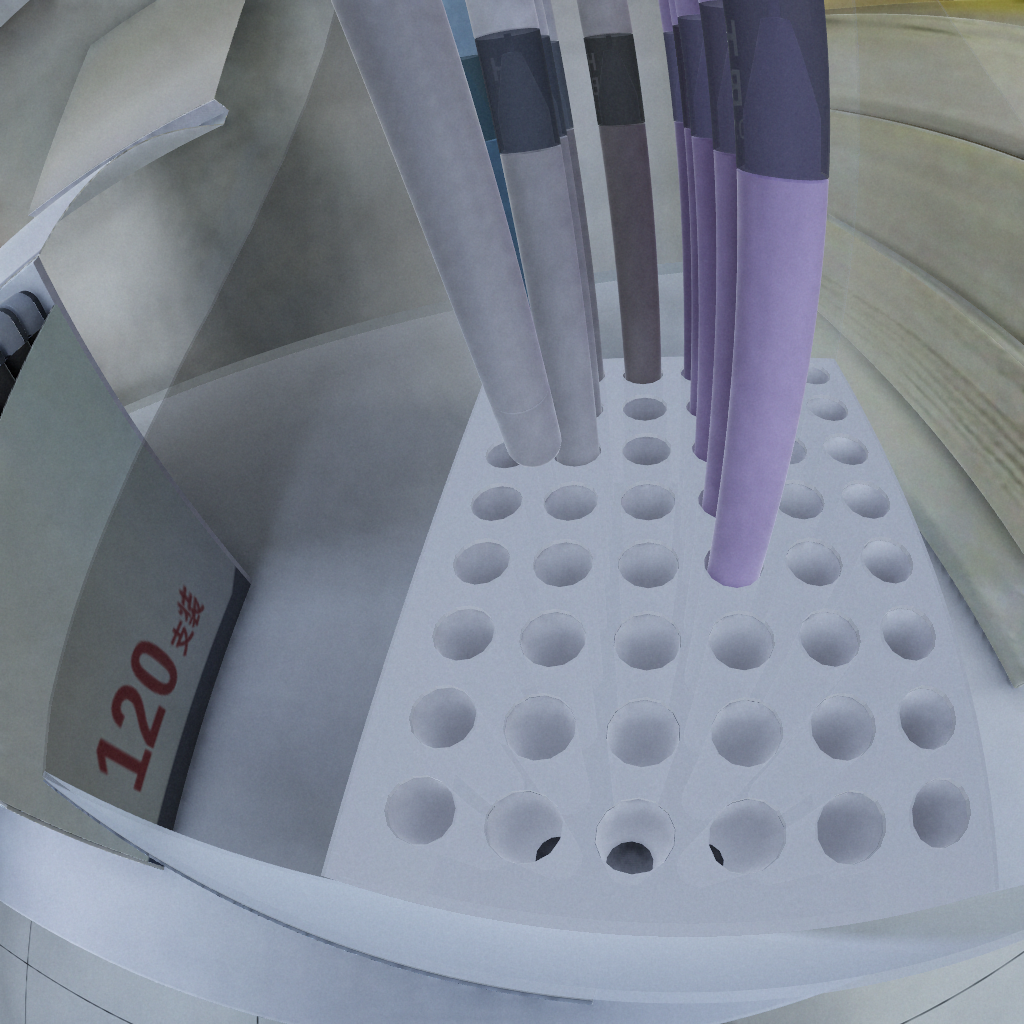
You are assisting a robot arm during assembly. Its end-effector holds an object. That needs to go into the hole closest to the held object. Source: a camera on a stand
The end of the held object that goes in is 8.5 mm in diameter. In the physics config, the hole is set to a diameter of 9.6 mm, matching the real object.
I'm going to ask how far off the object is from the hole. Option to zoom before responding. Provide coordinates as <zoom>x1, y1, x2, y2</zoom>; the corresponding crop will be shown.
<zoom>390, 200, 740, 550</zoom>
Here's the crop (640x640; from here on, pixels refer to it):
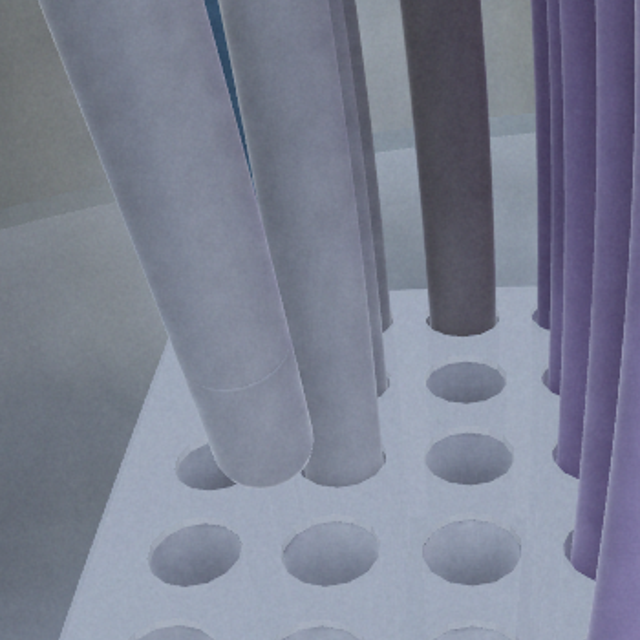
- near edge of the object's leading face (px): [273, 493]

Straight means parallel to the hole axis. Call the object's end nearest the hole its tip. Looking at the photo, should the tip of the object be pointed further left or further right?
It should be pointed further left.

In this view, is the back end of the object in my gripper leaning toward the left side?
Yes
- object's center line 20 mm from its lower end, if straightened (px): [223, 246]

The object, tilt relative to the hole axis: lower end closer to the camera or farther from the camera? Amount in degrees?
12° farther

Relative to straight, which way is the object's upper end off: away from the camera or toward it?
Its upper end is off toward the camera.

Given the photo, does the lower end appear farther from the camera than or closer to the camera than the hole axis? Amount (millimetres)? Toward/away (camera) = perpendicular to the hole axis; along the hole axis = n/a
1.8 mm closer

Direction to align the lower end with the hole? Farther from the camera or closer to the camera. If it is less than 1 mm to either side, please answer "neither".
farther
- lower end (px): [266, 454]
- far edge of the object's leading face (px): [260, 417]
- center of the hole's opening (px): [330, 549]
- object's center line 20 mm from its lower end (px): [213, 281]
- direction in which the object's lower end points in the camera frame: [0.22, 0.51, 0.83]
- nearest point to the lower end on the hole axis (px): [312, 432]
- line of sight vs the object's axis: 39°
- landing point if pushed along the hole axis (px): [289, 569]
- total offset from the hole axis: 4.5 mm
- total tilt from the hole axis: 13°
